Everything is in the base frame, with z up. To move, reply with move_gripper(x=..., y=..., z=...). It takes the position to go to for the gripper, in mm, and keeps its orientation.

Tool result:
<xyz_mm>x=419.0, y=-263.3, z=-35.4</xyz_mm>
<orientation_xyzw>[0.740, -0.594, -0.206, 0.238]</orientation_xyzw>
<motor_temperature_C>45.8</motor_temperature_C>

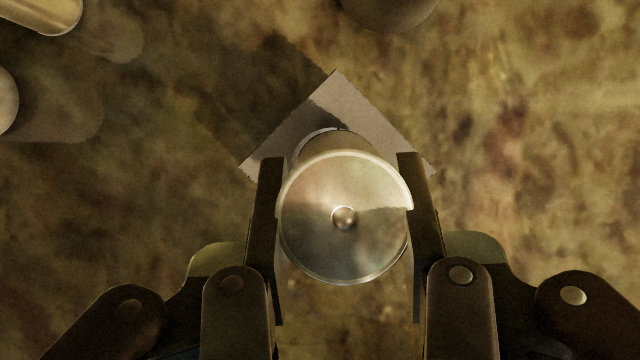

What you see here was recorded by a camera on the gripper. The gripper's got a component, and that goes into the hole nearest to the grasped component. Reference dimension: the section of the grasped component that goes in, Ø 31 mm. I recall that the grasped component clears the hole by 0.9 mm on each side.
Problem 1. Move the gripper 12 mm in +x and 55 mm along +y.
move_gripper(x=431.0, y=-208.3, z=-35.4)
